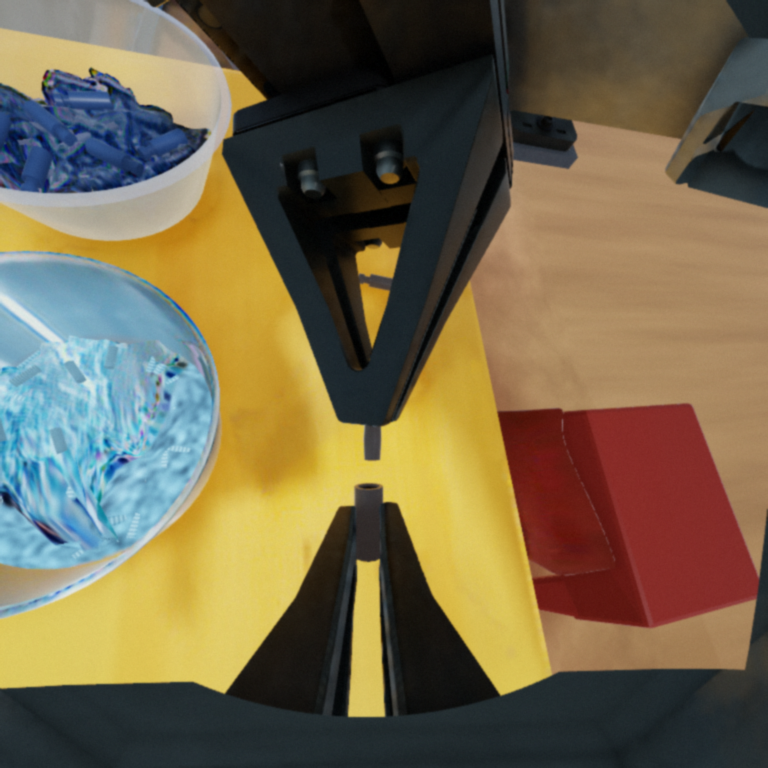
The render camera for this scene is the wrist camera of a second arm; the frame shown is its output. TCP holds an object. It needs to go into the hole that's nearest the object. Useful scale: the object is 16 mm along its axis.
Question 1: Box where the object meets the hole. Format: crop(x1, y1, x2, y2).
crop(310, 410, 420, 520)
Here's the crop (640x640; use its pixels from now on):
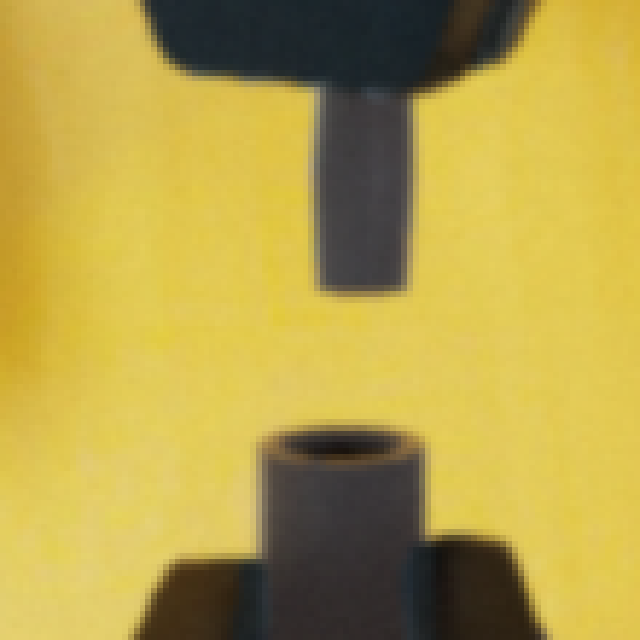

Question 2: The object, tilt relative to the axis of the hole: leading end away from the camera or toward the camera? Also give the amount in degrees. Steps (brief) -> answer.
If it were straight, the object would be seen about 82° from end-on
It's seen about 82° from end-on
Its rear end leans 82 - 82 = 0°
Answer: 0°

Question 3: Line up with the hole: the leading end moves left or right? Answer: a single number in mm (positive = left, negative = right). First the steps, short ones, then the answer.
Leading end at (362, 288), hole at (340, 444)
Gap along the axis ≈ 8.2 mm
Pushed straight in, it lands at (359, 457)
Its miss has a component of 18.6 px right
Scale that way ≈ 20.1 px/mm
Offset = 18.6 / 20.1 = 0.9 mm
Answer: +0.9

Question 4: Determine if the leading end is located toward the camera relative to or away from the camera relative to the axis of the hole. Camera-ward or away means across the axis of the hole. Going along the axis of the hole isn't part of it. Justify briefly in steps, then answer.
Leading end at (362, 288), hole at (340, 444)
Gap along the axis ≈ 8.2 mm
Pushed straight in, it lands at (359, 457)
Its miss has a component of 13.0 px toward the camera
Scale that way ≈ 4.43 px/mm
Offset = 13.0 / 4.43 = 2.9 mm
Answer: Toward
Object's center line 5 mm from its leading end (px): (363, 186)
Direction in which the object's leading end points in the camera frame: [-0.01, 1.00, -0.07]
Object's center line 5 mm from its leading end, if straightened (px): (364, 186)
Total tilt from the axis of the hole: 1°
